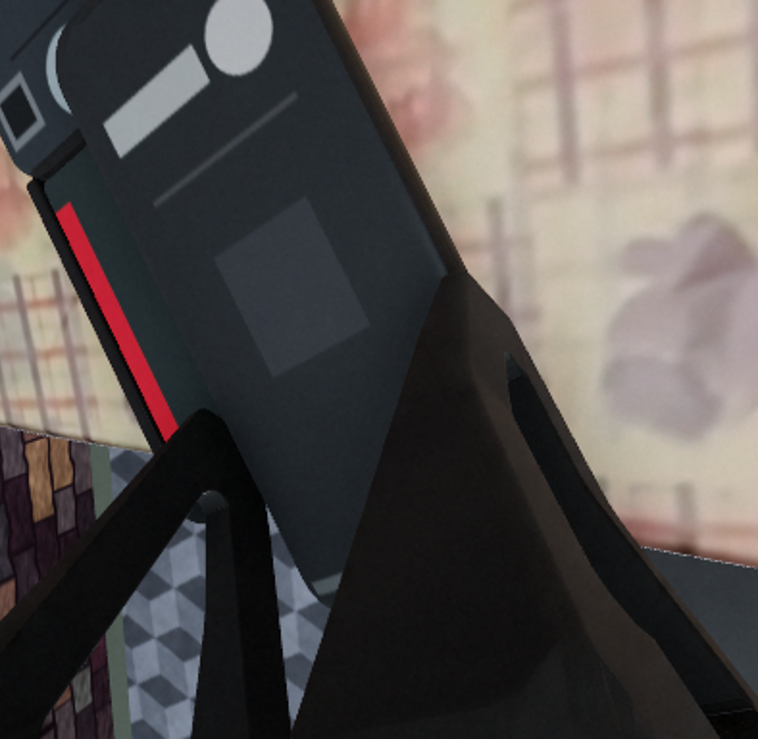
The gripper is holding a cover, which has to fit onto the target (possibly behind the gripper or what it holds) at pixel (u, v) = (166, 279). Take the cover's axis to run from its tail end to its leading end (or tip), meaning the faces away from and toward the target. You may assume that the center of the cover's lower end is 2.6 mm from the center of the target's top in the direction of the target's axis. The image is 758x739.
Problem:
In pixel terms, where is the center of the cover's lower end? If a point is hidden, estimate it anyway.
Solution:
[301, 270]

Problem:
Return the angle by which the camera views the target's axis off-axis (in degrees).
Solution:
41 degrees

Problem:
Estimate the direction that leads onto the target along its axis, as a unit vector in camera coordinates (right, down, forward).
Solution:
[0.45, -0.20, 0.87]

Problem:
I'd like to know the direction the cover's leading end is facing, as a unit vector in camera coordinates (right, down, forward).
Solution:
[0.44, -0.21, 0.87]

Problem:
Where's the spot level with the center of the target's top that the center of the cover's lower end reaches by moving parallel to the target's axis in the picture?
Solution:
[309, 268]

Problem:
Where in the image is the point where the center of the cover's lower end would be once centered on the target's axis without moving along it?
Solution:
[157, 280]

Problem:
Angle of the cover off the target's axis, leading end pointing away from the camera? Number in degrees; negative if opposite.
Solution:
1

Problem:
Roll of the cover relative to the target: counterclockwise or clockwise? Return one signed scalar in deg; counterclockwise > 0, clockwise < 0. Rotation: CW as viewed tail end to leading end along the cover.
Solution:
0

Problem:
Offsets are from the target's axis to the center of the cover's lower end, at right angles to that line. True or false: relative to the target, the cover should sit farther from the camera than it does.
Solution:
True

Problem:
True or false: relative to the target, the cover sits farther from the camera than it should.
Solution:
False

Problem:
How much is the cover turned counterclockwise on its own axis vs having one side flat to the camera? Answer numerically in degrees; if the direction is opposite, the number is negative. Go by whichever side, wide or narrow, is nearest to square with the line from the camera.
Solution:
18

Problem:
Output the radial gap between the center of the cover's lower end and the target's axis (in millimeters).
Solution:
32.7 mm
